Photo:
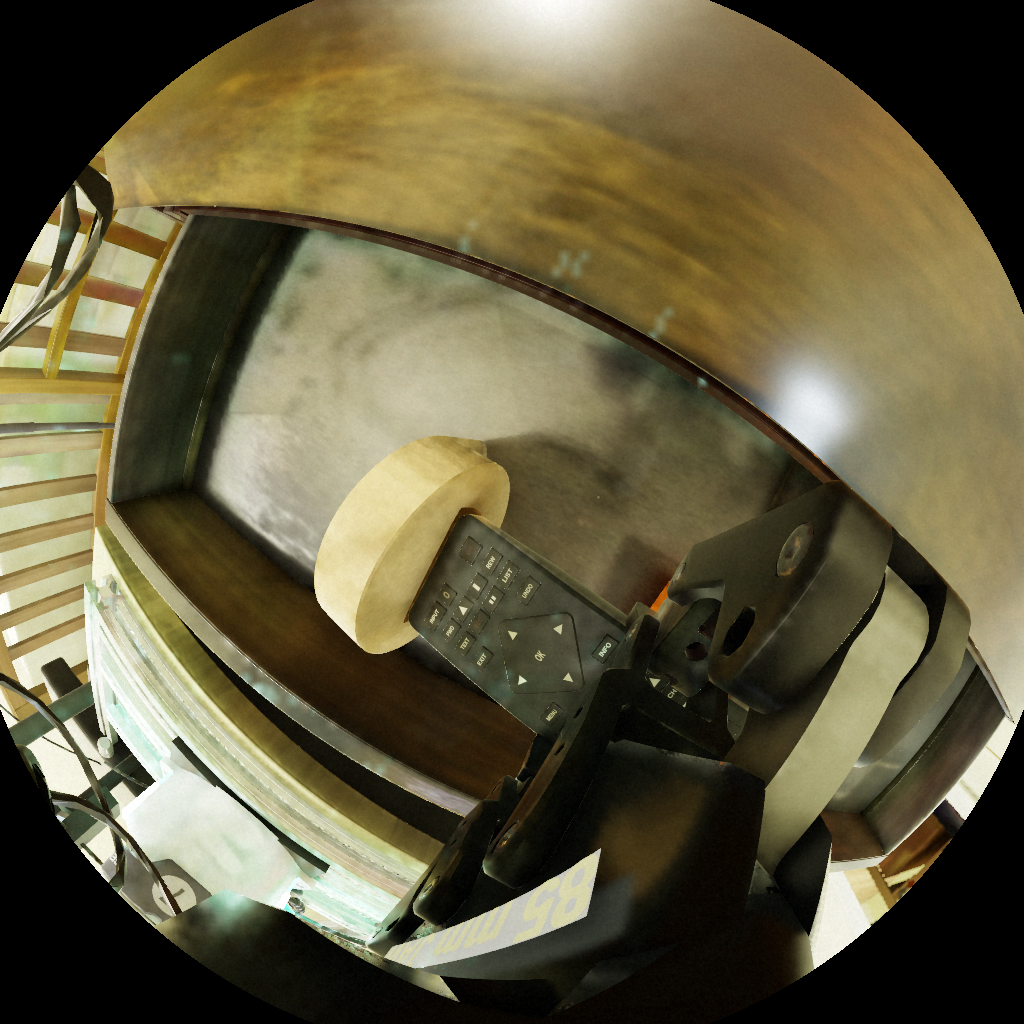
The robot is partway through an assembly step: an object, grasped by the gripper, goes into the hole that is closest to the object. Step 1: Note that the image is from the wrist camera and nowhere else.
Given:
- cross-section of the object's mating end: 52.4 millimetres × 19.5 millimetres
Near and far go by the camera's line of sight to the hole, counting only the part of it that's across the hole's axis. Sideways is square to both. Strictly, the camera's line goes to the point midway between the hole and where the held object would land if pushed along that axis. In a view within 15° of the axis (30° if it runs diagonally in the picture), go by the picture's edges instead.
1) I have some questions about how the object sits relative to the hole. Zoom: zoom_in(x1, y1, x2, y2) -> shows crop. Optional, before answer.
zoom_in(360, 470, 620, 730)
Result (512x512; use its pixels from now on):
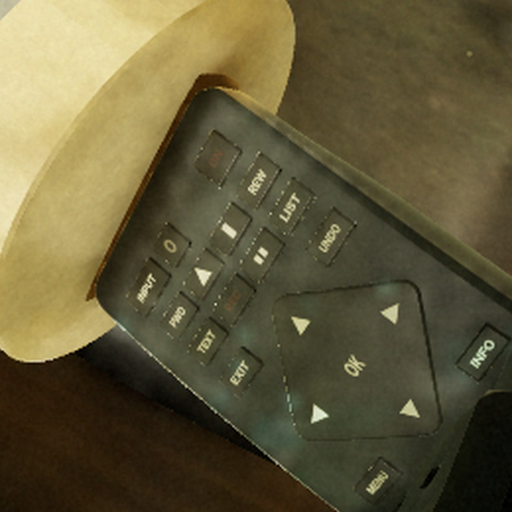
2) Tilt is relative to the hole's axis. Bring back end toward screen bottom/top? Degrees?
Toward screen top, 3°
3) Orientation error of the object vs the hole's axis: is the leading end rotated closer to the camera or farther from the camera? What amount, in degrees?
farther, 5 deg
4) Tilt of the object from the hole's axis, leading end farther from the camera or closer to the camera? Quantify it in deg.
farther, 5 deg
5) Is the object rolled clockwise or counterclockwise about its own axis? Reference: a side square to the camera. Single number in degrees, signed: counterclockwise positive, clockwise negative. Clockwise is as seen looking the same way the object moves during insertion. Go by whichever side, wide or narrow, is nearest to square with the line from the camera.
+25
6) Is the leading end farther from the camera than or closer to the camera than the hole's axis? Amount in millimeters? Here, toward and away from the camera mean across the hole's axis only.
closer, 3 mm
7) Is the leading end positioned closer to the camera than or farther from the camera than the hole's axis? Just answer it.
closer
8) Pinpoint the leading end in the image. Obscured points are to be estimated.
x=164, y=188
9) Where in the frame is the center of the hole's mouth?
x=163, y=189
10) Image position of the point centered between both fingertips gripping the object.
x=493, y=412
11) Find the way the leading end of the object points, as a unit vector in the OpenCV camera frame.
[-0.77, -0.53, 0.37]
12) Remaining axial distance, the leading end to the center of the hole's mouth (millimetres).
1 mm
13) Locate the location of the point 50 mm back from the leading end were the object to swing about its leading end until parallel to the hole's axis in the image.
x=370, y=335
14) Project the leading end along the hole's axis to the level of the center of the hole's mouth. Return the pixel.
x=160, y=185
